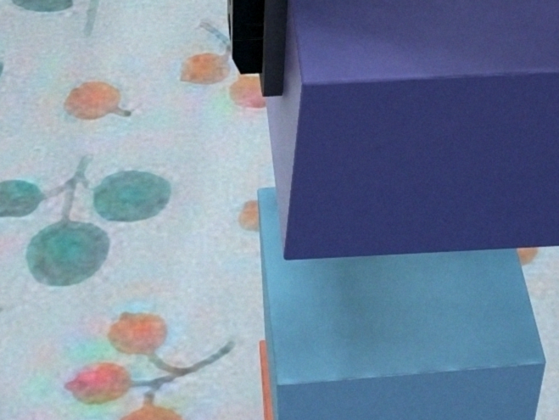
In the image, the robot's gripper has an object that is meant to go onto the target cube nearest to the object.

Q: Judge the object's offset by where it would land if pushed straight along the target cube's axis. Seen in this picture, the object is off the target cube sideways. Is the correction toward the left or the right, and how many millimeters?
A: Toward the left, 2.3 mm
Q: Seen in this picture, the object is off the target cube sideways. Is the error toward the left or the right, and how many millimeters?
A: Toward the right, 2.3 mm
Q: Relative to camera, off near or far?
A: Far
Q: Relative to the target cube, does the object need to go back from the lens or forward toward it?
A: Forward toward the lens, 10.5 mm.
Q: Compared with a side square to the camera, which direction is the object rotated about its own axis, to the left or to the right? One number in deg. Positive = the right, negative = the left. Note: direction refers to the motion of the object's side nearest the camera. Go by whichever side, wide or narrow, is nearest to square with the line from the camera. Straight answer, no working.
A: 18
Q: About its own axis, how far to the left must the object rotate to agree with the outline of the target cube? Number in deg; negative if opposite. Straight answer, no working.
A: 1
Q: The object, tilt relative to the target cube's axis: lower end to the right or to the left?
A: left
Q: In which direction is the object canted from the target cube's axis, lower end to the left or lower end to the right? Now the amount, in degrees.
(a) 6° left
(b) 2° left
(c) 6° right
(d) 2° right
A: a
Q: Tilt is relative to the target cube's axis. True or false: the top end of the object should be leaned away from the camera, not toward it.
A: True
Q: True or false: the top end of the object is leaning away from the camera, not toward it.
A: False
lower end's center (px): (408, 135)
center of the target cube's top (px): (393, 269)
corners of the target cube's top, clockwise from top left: (254, 186), (497, 165), (548, 362), (275, 385)
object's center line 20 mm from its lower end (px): (418, 87)
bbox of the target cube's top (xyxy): [254, 165, 548, 385]
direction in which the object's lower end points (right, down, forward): [-0.03, 0.52, 0.85]
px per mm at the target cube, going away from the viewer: 2.8
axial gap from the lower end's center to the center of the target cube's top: 40.8 mm
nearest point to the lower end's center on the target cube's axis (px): (397, 164)
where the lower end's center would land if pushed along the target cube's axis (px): (402, 240)
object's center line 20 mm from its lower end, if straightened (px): (411, 77)
